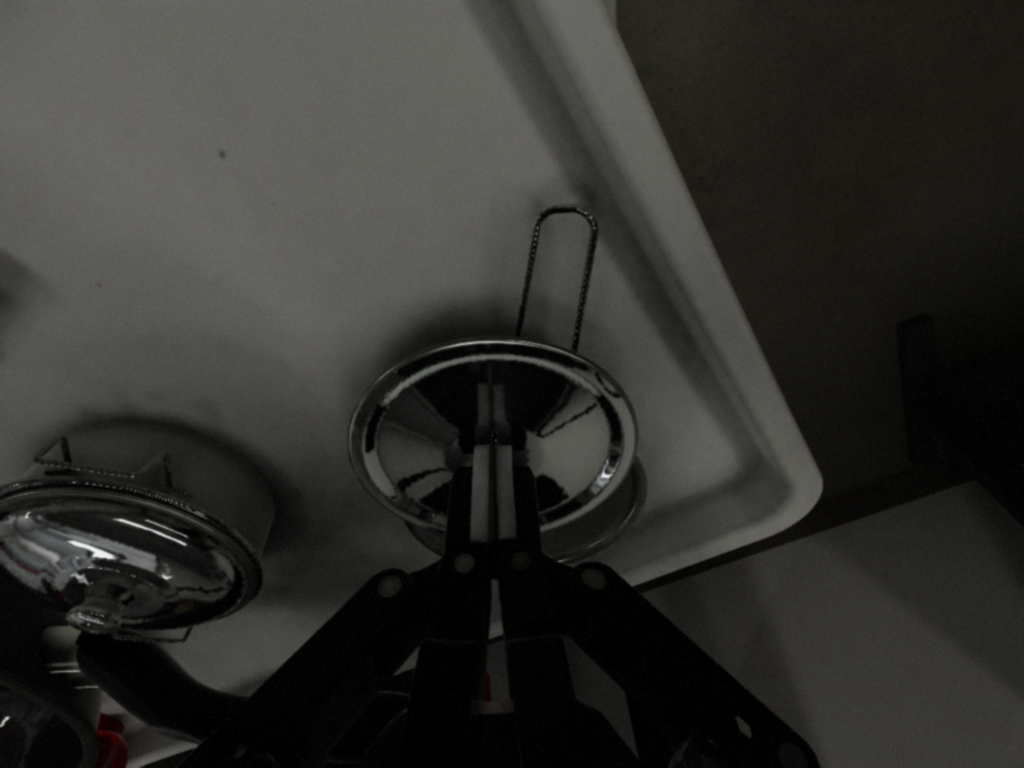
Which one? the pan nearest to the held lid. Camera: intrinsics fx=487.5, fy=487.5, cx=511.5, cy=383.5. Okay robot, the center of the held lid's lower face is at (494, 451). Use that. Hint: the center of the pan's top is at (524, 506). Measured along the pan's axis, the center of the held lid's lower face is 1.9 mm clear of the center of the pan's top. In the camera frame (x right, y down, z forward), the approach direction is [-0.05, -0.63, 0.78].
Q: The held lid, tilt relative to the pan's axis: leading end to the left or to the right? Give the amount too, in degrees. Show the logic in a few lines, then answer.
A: Leading end at (494, 451)
10 mm back along its center line: (495, 473)
If it were straight, that would be at (495, 473)
The difference has a component of 0.1 px to the left
At about 2.99 px/mm, that's 0.1 / 2.99 = 0.0 mm
Its tail end leans asin(0.0 / 10) = 0° that way
So: 0°
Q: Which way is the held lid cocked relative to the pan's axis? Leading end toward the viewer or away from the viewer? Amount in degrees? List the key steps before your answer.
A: If it were straight, the held lid would be seen about 47° from end-on
It's seen about 47° from end-on
Its tail end leans 47 - 47 = 0°
So: 0°
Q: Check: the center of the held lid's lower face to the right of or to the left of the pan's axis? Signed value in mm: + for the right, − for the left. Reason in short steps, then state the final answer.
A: Leading end at (494, 451), pan at (524, 506)
Gap along the axis ≈ 1.9 mm
Pushed straight on, it lands at (494, 447)
Its miss has a component of 26.0 px to the left
Scale that way ≈ 2.65 px/mm
Offset = 26.0 / 2.65 = 9.8 mm
So: -9.8
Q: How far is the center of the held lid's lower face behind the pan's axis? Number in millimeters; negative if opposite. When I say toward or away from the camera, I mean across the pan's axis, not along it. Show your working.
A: Leading end at (494, 451), pan at (524, 506)
Gap along the axis ≈ 1.9 mm
Pushed straight on, it lands at (494, 447)
Its miss has a component of 61.1 px toward the viewer
Scale that way ≈ 1.74 px/mm
Offset = 61.1 / 1.74 = 35.1 mm
So: -35.1
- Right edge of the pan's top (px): (647, 498)
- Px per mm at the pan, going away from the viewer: 1.5
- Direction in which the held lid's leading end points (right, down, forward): [-0.05, -0.64, 0.77]
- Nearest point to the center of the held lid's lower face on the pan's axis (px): (524, 510)
